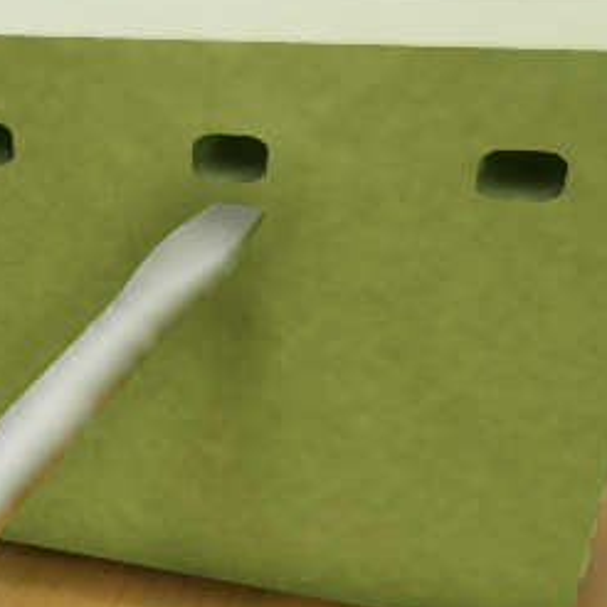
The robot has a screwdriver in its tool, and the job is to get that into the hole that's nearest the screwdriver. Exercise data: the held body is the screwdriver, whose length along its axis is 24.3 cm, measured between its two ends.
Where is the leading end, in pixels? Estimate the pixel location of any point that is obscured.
(239, 209)

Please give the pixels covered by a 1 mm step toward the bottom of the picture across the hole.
11.2

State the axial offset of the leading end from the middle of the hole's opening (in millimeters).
4.6 mm

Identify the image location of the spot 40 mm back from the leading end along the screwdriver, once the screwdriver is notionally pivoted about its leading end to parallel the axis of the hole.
(85, 415)

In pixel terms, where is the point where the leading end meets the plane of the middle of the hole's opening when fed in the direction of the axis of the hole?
(252, 192)

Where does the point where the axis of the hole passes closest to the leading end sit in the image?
(215, 174)

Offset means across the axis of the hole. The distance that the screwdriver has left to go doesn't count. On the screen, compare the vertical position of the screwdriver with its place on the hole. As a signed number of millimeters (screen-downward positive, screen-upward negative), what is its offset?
+2.8 mm

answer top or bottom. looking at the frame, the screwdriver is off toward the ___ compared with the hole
bottom

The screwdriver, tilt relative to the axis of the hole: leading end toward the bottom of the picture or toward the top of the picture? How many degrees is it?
Up, 1°

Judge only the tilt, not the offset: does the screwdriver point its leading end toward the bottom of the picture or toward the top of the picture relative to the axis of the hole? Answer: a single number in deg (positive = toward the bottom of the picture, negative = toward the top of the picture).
-1

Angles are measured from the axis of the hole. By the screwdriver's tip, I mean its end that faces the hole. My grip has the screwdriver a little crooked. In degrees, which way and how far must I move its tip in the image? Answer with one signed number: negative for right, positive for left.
4°

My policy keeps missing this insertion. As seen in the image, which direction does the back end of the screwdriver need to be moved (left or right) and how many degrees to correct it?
Right, 4 degrees
